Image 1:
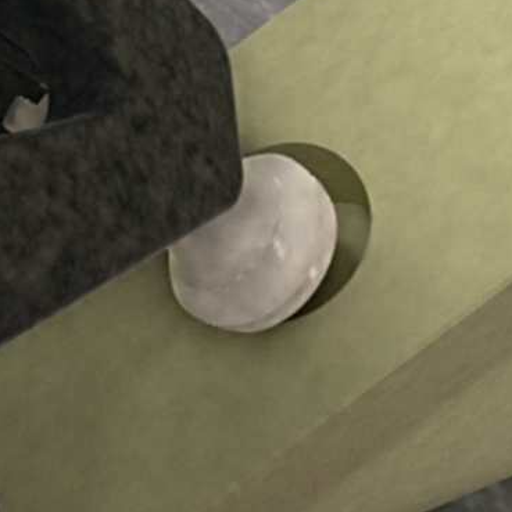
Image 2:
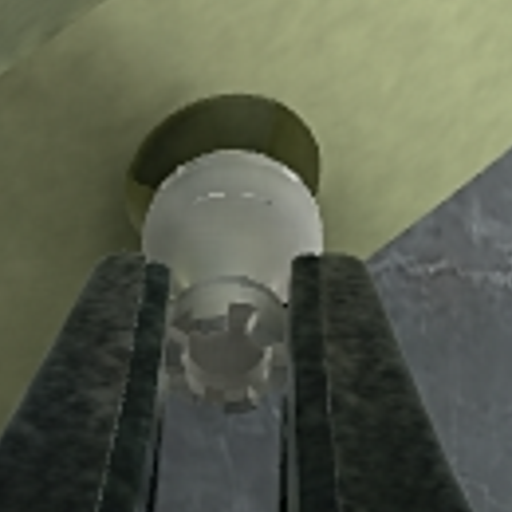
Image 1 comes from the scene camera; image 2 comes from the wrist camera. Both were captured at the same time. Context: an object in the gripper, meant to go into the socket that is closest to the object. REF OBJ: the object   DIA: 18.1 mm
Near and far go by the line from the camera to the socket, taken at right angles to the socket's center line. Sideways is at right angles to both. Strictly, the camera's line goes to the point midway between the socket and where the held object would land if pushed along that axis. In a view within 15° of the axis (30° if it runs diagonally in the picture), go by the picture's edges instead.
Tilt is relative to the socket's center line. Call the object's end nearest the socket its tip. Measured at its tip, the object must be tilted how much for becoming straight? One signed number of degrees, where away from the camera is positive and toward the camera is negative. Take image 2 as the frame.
-11°

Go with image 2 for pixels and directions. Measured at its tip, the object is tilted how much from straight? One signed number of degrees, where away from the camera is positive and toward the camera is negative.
+11°

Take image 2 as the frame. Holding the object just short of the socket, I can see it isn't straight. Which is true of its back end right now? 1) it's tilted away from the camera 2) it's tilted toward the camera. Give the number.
2

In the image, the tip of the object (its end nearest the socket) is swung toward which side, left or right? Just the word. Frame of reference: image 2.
right

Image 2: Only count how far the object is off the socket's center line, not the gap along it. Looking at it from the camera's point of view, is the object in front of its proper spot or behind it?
behind
